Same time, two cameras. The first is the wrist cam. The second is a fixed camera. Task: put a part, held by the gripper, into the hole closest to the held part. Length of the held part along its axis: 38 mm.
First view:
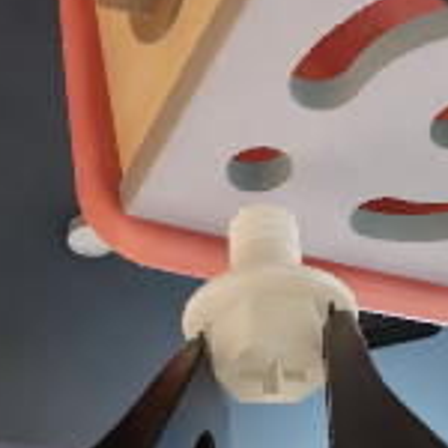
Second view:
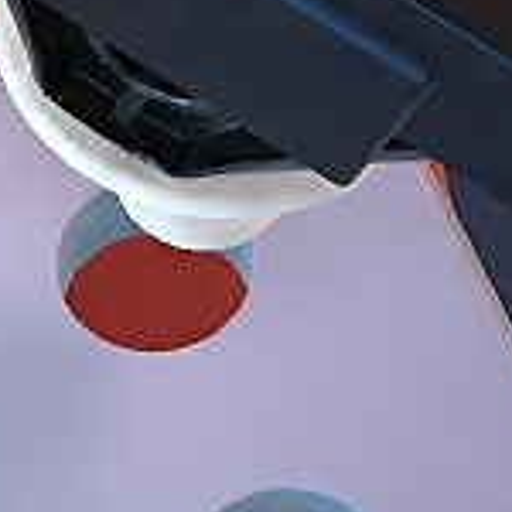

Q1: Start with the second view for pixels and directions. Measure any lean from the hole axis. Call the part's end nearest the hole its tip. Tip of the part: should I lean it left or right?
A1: Right.
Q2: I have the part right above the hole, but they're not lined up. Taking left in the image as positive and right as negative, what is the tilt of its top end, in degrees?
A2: -5°
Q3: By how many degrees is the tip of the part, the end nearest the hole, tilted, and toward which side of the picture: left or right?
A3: 5° to the left
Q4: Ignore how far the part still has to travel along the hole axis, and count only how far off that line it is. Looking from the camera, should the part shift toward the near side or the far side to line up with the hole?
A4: Far side
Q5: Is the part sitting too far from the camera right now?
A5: No
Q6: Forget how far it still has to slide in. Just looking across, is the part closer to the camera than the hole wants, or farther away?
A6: closer
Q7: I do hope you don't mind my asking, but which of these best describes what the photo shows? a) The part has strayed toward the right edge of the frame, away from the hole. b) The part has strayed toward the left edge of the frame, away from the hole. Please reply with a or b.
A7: a
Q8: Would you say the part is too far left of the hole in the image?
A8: No
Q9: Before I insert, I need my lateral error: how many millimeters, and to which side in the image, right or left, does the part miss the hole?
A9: 4.0 mm, right
